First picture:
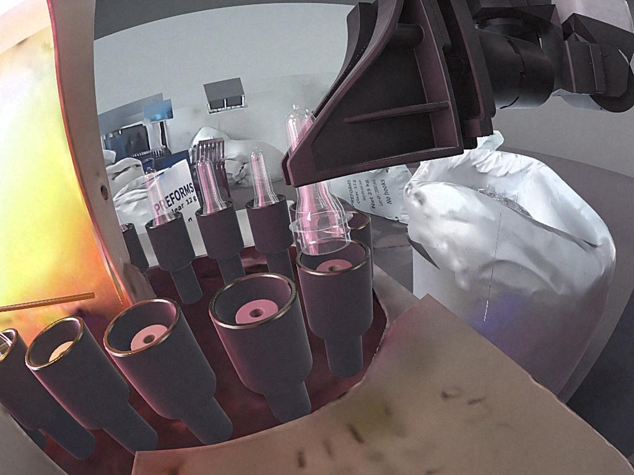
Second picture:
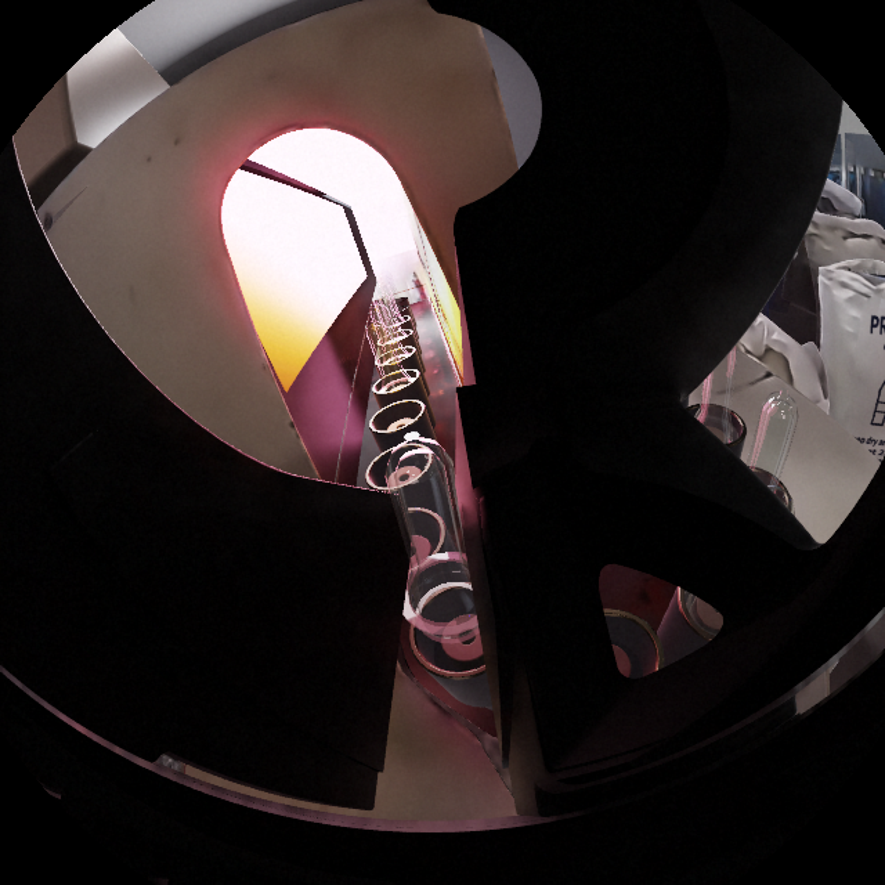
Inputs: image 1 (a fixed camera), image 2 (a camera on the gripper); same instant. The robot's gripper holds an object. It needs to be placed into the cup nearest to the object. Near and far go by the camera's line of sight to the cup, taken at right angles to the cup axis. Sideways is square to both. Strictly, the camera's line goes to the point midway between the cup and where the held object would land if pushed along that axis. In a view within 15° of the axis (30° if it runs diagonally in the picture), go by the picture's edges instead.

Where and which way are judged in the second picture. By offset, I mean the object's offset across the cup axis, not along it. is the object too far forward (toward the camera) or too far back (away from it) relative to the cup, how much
too far back, 3.6 mm
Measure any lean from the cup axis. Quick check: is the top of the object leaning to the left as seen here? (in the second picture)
No.
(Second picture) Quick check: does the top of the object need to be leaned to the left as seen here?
Yes.
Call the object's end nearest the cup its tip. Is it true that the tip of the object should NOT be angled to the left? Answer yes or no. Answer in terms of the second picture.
yes
